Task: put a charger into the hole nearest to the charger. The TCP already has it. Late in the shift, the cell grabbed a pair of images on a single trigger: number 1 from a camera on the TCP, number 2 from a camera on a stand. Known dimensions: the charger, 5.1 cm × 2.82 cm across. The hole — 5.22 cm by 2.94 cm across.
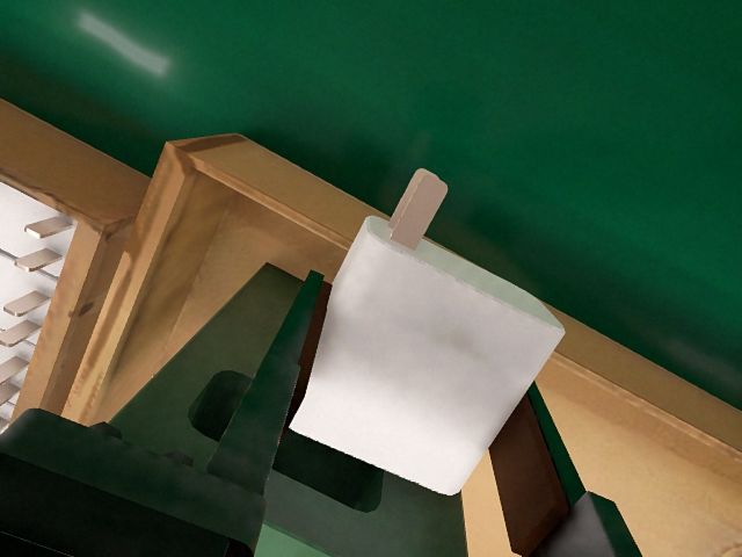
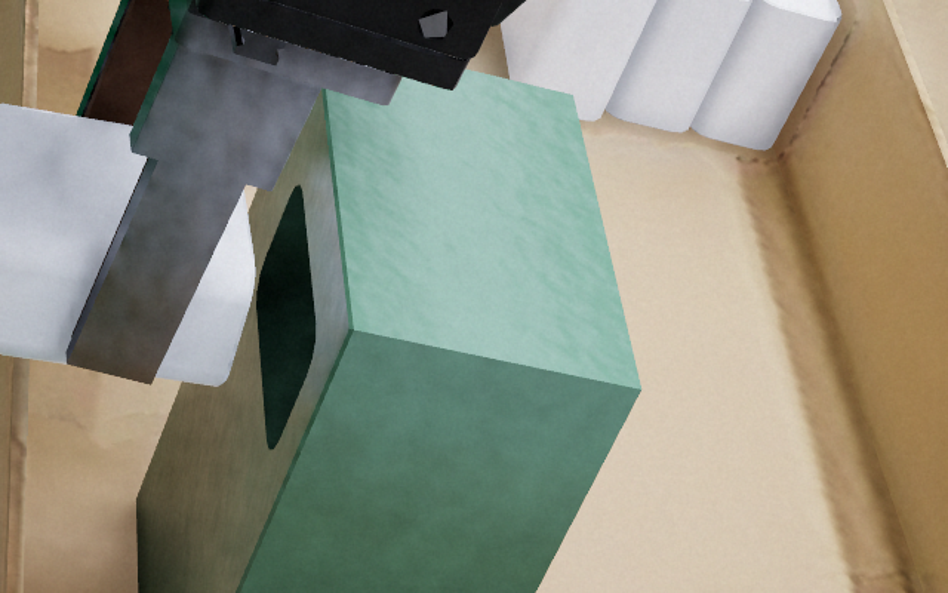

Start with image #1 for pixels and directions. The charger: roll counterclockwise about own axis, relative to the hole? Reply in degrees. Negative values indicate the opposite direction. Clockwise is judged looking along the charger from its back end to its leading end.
+5.0

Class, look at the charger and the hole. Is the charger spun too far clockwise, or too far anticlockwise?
anticlockwise

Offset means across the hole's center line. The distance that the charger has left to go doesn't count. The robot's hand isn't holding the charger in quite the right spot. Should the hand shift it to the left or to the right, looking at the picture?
It should shift it to the left.

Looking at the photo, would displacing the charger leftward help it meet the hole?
Yes

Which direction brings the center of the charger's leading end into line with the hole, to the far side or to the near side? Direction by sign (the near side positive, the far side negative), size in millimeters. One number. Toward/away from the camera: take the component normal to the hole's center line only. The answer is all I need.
+6

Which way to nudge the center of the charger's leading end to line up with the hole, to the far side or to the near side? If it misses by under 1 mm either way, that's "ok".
near side

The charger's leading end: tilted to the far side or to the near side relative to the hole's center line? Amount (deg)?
2.8° to the near side

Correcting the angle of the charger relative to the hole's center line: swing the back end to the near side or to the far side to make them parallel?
near side
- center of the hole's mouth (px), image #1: (293, 435)
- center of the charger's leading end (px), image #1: (368, 431)
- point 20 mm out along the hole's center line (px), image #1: (327, 375)
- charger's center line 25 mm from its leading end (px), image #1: (414, 353)
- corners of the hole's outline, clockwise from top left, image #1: (222, 363), (386, 446), (378, 521), (177, 422)
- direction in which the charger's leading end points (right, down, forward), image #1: [-0.46, 0.85, 0.26]
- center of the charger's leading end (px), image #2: (230, 263)
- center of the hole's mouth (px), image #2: (284, 314)
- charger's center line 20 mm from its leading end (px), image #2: (127, 246)
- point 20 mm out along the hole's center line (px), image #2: (181, 293)
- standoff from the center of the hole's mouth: 9 mm
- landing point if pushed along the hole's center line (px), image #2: (274, 272)
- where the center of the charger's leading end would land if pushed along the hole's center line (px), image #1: (353, 455)
